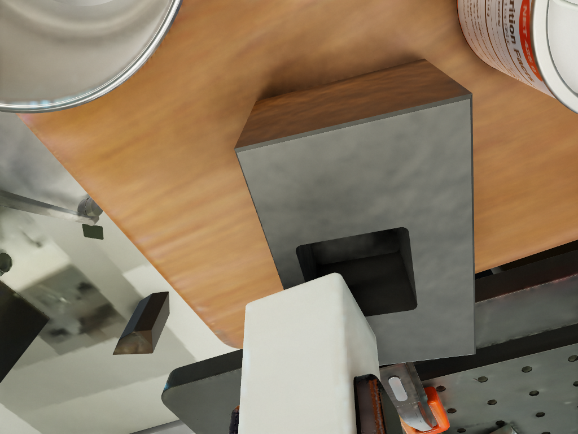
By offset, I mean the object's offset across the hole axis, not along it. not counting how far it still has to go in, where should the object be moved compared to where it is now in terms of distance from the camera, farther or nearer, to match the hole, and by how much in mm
nearer, 10.0 mm
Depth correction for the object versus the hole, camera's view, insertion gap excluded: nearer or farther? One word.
nearer
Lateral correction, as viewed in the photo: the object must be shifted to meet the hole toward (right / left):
Right
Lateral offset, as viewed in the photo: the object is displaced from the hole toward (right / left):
Left
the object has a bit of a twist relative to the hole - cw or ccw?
ccw
